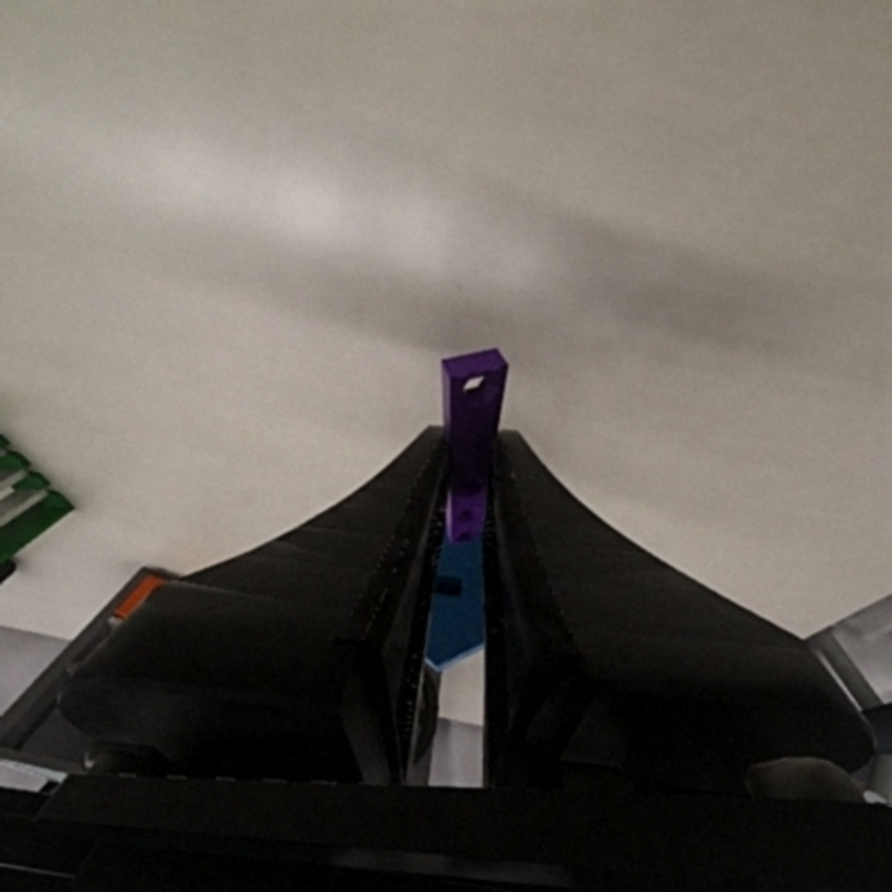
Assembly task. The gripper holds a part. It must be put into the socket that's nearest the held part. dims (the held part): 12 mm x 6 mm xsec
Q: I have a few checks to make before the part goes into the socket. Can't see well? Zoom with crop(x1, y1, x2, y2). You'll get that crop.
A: crop(380, 430, 580, 630)
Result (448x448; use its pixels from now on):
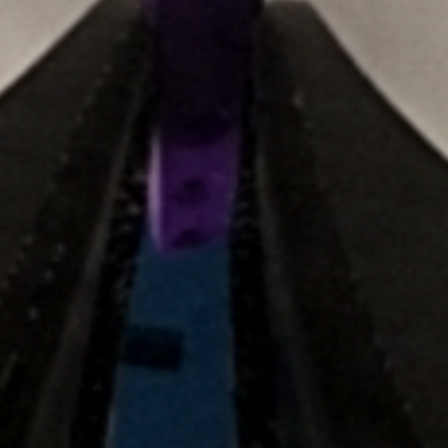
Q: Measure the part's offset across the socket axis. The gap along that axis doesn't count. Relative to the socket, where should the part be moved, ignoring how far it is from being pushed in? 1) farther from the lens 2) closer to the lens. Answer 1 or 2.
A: 2
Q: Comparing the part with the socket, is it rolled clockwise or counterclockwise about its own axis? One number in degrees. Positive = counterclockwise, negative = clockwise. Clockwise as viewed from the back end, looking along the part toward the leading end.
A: 24
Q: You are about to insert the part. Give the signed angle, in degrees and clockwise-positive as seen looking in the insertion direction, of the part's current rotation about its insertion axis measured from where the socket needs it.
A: -24°
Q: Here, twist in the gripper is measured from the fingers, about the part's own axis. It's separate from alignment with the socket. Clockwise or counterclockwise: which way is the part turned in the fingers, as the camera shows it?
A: counterclockwise
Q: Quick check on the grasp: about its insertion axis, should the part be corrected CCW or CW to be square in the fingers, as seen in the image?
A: CW
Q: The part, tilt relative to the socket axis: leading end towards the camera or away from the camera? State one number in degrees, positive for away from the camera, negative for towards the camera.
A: 2
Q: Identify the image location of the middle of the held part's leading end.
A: (187, 234)
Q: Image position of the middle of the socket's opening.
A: (147, 346)
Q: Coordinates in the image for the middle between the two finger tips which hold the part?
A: (198, 75)
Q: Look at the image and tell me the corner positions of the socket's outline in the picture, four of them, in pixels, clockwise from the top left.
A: (115, 322), (183, 329), (180, 371), (109, 363)
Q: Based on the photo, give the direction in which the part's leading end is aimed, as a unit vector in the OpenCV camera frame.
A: [0.02, 0.60, 0.80]
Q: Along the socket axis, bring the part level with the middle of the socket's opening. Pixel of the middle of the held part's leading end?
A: (186, 301)
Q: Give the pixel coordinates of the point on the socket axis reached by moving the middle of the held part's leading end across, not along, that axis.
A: (140, 285)
